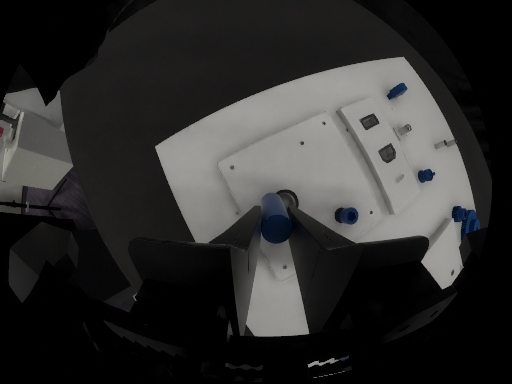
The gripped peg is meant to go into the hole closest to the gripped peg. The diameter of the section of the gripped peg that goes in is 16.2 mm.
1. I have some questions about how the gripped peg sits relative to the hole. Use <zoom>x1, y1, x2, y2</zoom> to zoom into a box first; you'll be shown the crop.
<zoom>210, 160, 310, 260</zoom>
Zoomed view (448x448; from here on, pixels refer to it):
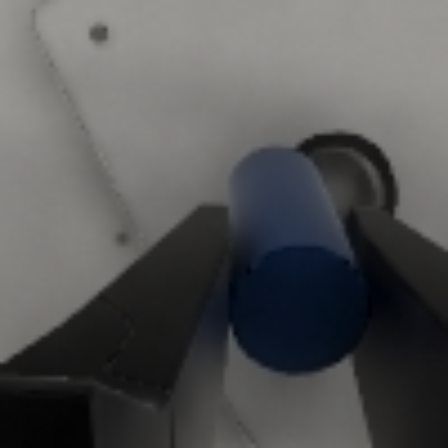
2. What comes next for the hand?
Swing the gripped peg's tail end 17.9° up in the image, pivoting on its leading end. Move the gripped peg 0.011 m right and 0.001 m down in the image. Then push it straight in.
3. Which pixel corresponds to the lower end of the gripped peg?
(275, 191)
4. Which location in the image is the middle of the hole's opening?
(336, 195)
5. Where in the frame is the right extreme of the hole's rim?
(384, 194)
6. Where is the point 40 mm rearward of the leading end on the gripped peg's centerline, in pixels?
(293, 279)
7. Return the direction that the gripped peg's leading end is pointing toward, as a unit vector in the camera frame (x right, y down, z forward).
[0.02, -0.21, 0.98]
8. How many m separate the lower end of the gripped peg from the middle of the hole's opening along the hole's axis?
Can't tell exactly from nearly end-on: probably 0.000 to 0.011 m. A side view would help.
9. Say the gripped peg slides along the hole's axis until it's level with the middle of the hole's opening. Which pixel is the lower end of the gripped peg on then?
(273, 192)
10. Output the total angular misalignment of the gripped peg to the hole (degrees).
18.0°
